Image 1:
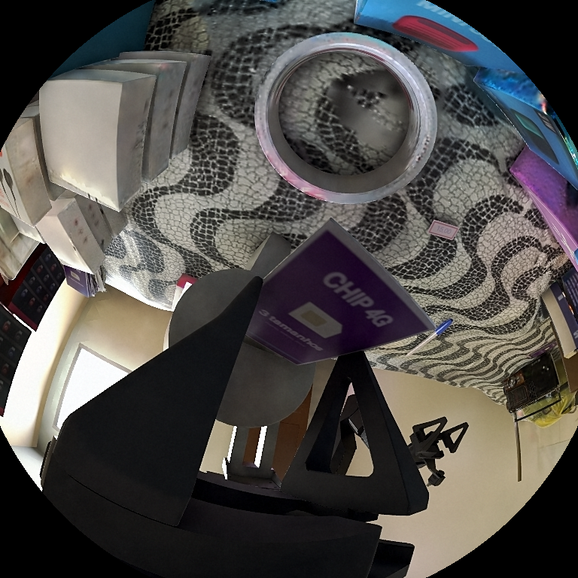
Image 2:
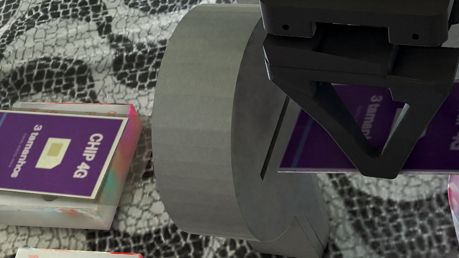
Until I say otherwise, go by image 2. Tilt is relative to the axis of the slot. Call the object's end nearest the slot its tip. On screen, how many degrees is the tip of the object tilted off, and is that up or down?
4°, down
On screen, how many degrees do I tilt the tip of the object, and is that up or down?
4°, up
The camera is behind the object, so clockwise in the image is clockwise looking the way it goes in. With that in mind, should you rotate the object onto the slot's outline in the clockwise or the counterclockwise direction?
Rotate it in the counterclockwise direction.
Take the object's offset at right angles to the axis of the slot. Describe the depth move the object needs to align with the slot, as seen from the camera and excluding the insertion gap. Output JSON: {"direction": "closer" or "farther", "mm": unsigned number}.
{"direction": "farther", "mm": 2}
